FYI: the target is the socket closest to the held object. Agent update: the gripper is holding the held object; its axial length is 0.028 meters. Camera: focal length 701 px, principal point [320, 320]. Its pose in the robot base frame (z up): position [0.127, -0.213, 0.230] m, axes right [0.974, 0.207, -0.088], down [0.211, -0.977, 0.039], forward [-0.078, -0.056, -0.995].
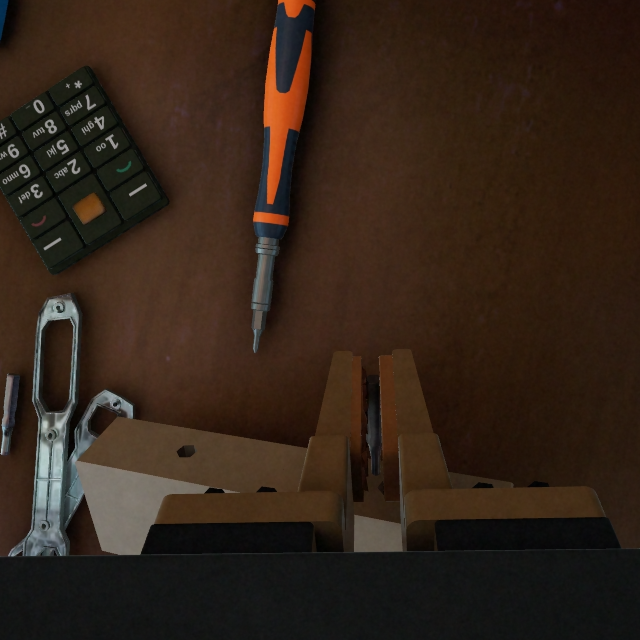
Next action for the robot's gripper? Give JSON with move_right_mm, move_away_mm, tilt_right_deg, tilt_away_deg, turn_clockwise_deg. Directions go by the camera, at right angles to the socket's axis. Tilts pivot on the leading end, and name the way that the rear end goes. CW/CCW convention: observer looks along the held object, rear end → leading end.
{"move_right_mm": 3.1, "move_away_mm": -1.9, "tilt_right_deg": 0, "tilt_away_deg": -1, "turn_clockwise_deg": 0}
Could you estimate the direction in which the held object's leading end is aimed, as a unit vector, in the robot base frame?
[0.21, -0.87, -0.45]
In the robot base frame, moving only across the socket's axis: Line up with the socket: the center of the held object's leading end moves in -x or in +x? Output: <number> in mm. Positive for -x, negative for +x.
-3
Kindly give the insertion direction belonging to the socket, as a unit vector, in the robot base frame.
[0.21, -0.86, -0.46]
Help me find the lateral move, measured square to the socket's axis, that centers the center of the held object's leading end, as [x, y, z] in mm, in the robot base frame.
[3.2, -0.1, 1.7]
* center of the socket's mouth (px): [389, 487]
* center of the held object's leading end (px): [376, 473]
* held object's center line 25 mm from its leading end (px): [373, 389]
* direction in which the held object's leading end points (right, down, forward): [0.06, 0.88, 0.48]
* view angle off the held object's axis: 49°
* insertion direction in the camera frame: [0.07, 0.87, 0.49]
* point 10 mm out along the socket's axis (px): [388, 455]
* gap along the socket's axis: 3 mm
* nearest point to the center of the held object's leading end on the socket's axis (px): [388, 478]
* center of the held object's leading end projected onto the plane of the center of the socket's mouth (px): [376, 482]
